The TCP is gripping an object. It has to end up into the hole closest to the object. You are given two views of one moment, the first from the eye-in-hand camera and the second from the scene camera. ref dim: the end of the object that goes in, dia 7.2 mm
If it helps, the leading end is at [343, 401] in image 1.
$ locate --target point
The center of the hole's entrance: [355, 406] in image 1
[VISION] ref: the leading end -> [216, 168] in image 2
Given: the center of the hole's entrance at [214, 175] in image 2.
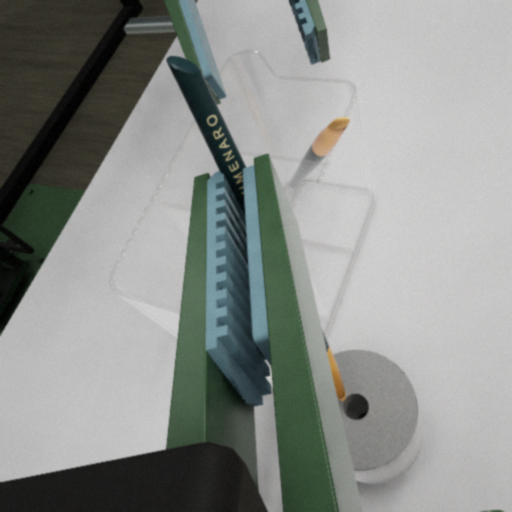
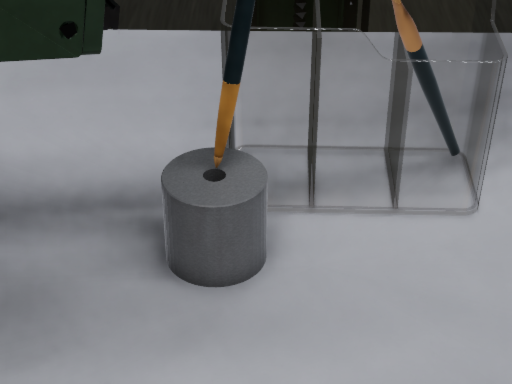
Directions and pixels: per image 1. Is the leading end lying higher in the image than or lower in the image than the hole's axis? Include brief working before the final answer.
Leading end at [343, 401], hole at [355, 406]
Gap along the axis ≈ 0.3 mm
Pushed straight in, it lands at [343, 401]
Its miss has a component of 6.3 px toward the top of the picture
Scale that way ≈ 2.57 px/mm
Offset = 6.3 / 2.57 = 2.5 mm
Final answer: Higher

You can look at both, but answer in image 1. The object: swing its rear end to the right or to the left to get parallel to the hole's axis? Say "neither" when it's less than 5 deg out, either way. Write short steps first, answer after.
Leading end at [343, 401]
50 mm back along its center line: [312, 335]
If it were straight, that would be at [316, 362]
The difference has a component of 3.3 px to the left
At about 3.07 px/mm, that's 3.3 / 3.07 = 1.1 mm
Its rear end leans asin(1.1 / 50) = 1° that way, so its leading end points to the right
Final answer: neither

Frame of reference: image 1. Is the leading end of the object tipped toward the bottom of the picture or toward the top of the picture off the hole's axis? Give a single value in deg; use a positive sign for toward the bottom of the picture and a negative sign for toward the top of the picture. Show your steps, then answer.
Leading end at [343, 401]
50 mm back along its center line: [312, 335]
If it were straight, that would be at [316, 362]
The difference has a component of 28.9 px toward the top of the picture
At about 2.98 px/mm, that's 28.9 / 2.98 = 9.7 mm
Its rear end leans asin(9.7 / 50) = 11° that way, so its leading end points toward the bottom of the picture
Final answer: 11
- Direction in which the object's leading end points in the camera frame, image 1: [0.32, 0.63, 0.71]
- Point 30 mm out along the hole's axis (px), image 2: [212, 115]
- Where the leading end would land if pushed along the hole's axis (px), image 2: [216, 168]
